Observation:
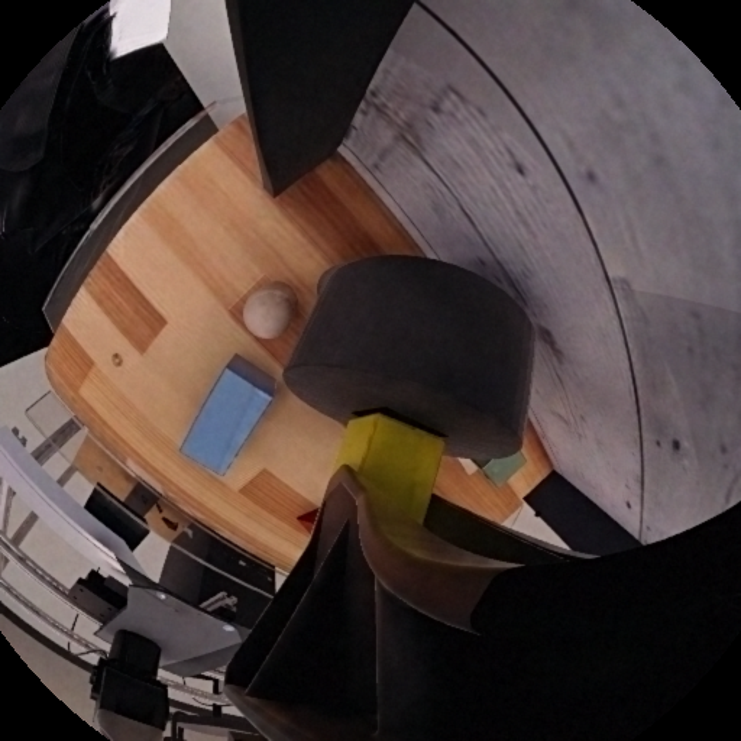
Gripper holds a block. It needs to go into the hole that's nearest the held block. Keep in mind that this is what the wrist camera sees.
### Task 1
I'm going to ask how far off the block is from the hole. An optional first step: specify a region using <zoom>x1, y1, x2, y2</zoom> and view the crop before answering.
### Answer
<zoom>300, 330, 500, 530</zoom>
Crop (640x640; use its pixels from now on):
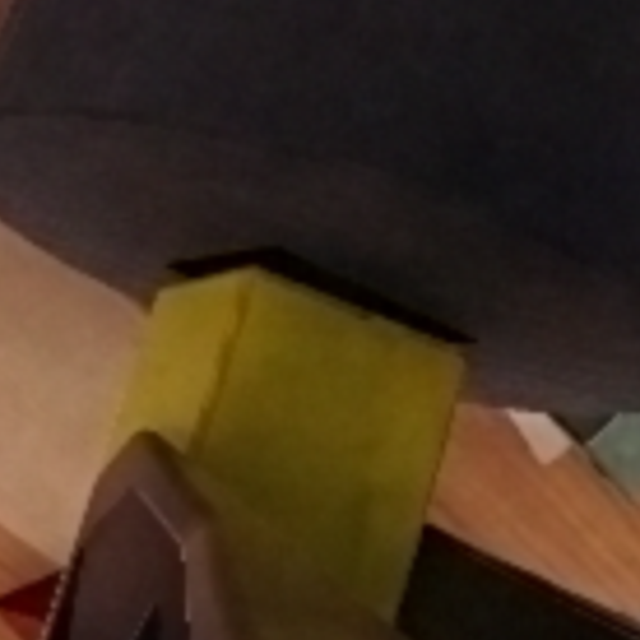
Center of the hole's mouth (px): [314, 303]
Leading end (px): [307, 316]
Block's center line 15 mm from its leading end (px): [270, 437]
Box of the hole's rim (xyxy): [161, 245, 483, 344]
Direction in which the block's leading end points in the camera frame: [0.30, -0.89, 0.35]
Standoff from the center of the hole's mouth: 0.0030 m
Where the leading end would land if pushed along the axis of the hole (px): [314, 293]
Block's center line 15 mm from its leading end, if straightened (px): [268, 436]

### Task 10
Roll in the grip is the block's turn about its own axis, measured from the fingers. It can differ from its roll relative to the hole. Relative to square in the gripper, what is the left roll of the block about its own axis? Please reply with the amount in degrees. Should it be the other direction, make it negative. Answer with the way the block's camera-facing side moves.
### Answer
+1

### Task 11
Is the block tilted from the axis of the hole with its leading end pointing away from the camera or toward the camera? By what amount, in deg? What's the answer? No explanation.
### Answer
0 degrees

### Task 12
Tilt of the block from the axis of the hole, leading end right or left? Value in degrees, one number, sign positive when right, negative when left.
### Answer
-1

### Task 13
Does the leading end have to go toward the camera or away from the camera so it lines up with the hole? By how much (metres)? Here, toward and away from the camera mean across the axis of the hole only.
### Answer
Unclear from this view: probably between 0.0010 m toward and 0.0100 m away. I'd look again from closer, or from another side.

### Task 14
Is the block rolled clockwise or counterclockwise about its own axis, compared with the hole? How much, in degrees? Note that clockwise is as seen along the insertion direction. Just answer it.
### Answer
Counterclockwise, 5 degrees

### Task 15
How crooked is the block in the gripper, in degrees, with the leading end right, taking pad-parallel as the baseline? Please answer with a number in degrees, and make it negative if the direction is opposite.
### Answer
0
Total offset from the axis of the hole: 0.0052 m
